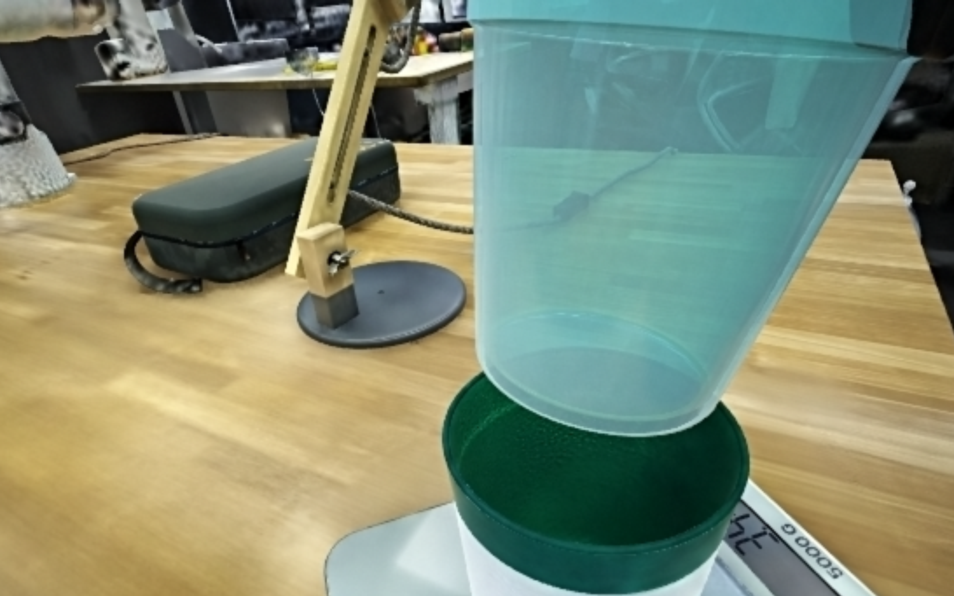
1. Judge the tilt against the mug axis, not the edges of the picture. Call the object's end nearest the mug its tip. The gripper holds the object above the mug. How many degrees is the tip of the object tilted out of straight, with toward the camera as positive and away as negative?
+6°
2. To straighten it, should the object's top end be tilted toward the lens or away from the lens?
Toward the lens, 6 degrees.
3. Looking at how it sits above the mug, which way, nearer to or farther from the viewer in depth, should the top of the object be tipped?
Toward the viewer
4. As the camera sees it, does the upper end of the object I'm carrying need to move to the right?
No
